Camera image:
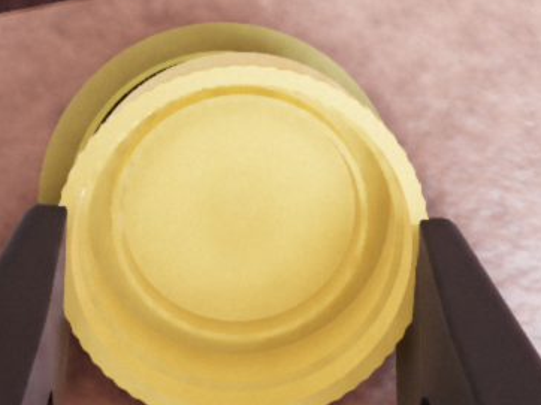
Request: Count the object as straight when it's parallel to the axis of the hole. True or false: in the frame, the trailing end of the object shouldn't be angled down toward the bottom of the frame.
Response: True
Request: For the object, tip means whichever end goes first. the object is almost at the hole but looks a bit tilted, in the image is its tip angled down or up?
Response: its tip is angled up.
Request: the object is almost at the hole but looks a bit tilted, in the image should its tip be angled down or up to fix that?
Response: its tip should be angled down.
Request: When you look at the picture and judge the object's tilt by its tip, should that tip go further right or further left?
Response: The tip should go further right.
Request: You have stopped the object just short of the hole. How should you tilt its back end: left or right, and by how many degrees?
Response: Left, 2°
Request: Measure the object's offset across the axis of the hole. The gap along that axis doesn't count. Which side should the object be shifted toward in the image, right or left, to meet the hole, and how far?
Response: Left, 2.0 mm
